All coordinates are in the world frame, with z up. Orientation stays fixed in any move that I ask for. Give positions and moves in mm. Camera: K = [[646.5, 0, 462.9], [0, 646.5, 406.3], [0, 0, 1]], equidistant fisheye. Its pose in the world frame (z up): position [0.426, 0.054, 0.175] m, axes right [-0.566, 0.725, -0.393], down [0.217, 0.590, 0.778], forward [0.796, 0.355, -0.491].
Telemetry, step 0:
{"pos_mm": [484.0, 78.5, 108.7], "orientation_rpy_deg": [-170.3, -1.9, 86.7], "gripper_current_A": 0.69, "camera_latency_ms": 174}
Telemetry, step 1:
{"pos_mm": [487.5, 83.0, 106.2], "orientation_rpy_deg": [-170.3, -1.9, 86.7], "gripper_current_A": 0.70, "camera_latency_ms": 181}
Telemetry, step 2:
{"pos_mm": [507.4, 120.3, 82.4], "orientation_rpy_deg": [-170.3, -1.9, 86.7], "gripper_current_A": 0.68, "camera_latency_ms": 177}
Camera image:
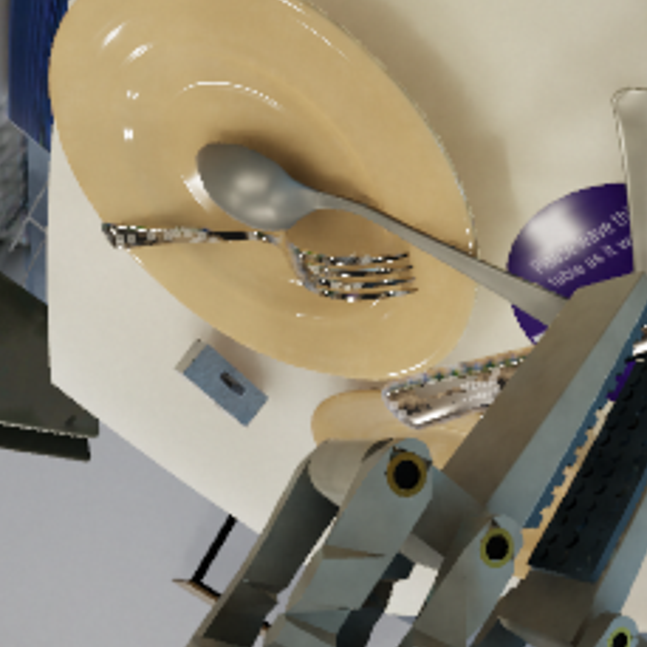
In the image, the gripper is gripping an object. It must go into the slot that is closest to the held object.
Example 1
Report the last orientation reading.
[-170.3, -1.9, 86.7]
